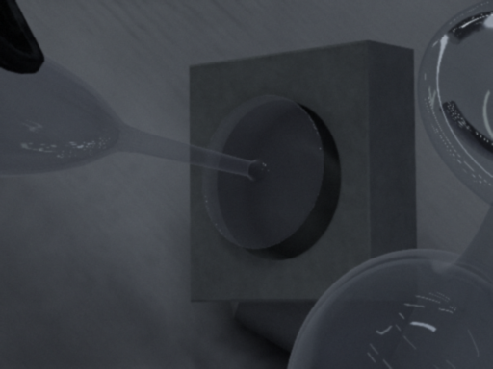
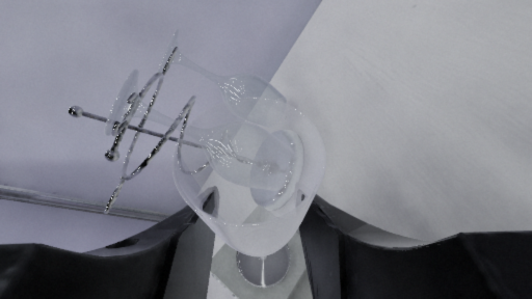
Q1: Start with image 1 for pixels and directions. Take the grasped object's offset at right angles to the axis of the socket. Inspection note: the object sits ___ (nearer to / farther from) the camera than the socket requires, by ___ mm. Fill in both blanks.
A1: Farther from, 3 mm

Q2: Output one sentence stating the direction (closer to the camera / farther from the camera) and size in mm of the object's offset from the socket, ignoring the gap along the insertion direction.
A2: The object is 3 mm farther from the camera.

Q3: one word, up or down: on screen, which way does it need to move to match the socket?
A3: down

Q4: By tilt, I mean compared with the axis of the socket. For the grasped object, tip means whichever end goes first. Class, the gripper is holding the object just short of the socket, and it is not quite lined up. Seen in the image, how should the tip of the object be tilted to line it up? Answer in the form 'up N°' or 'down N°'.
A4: up 5.6°

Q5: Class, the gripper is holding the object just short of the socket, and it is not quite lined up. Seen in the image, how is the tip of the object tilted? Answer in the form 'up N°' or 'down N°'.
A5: down 5.6°

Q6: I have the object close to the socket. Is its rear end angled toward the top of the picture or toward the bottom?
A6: Top
